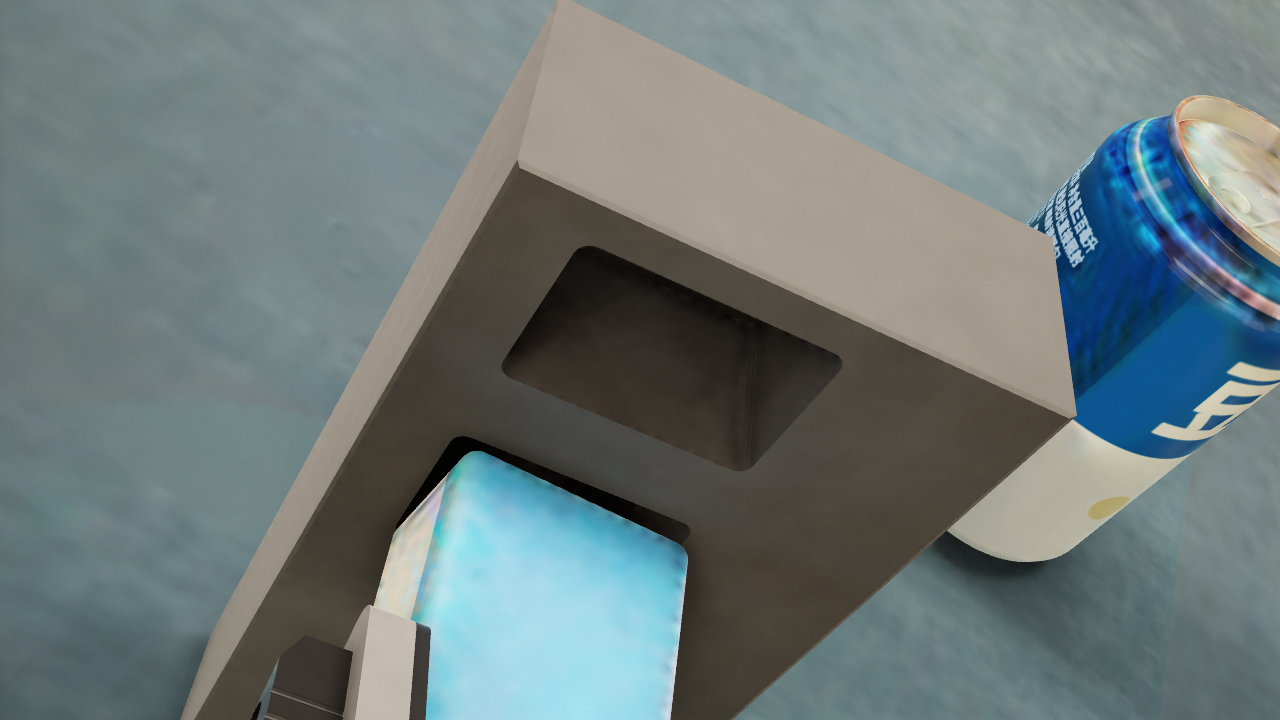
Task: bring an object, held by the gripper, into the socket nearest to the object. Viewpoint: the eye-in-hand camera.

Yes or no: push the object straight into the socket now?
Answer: No. Roll the object 5° counterclockwise, as seen from its tail end. Then push it straight in.
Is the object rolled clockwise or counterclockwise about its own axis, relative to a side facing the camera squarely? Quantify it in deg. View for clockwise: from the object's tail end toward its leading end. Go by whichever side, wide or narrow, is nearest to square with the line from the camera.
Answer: 23° clockwise
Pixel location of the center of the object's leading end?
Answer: (541, 535)
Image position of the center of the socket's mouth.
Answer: (540, 530)
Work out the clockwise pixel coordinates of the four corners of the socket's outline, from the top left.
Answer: (456, 431), (696, 528), (614, 617), (391, 532)
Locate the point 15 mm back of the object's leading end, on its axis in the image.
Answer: (522, 637)
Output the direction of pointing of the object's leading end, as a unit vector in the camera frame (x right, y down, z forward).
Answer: [0.11, -0.73, 0.68]
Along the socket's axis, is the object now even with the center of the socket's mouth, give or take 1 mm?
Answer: Yes
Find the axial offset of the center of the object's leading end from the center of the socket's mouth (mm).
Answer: 0.9
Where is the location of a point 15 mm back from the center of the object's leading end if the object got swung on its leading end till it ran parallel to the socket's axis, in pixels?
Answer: (523, 635)
